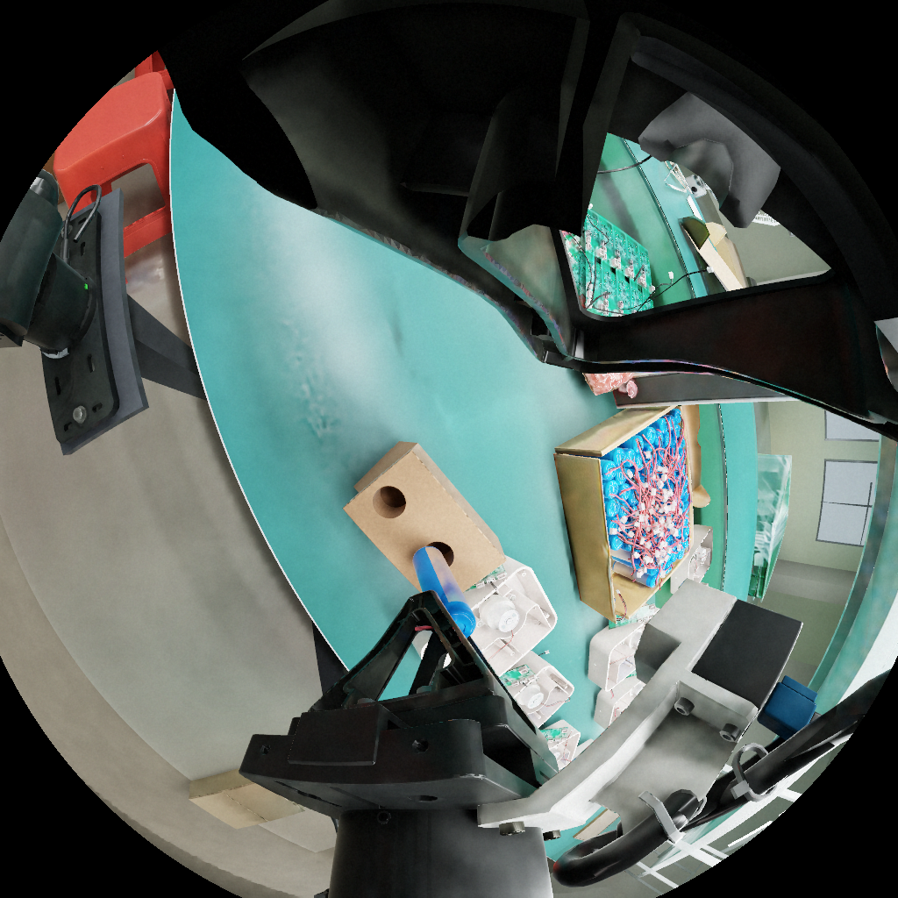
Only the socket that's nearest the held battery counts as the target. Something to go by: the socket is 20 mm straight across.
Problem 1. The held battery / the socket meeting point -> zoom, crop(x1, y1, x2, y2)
crop(360, 520, 480, 640)
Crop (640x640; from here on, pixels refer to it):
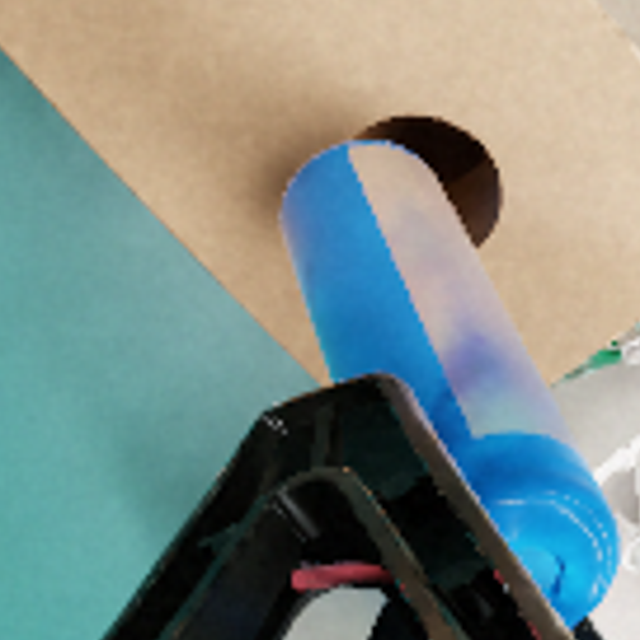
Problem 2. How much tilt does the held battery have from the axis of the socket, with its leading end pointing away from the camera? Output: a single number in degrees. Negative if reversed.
-3
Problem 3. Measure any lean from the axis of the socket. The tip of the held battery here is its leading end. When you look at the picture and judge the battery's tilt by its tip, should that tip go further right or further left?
The tip should go further right.
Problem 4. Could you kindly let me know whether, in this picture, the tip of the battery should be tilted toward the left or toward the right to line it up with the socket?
The tip should be tilted toward the right.
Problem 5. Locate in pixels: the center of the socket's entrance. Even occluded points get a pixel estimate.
(414, 194)
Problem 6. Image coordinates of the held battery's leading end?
(359, 207)
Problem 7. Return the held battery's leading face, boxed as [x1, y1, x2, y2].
[278, 136, 439, 276]
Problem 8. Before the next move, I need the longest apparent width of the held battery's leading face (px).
163
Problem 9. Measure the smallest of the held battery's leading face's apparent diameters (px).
137
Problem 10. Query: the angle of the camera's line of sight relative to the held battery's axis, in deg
31
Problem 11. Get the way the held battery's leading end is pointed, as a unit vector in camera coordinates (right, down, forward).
[-0.25, -0.18, 0.95]
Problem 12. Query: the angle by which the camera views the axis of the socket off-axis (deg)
25
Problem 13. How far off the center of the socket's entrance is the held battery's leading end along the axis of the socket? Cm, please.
0.49 cm
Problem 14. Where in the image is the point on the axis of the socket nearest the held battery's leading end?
(413, 213)
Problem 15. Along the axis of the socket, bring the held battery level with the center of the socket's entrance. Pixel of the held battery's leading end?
(361, 189)
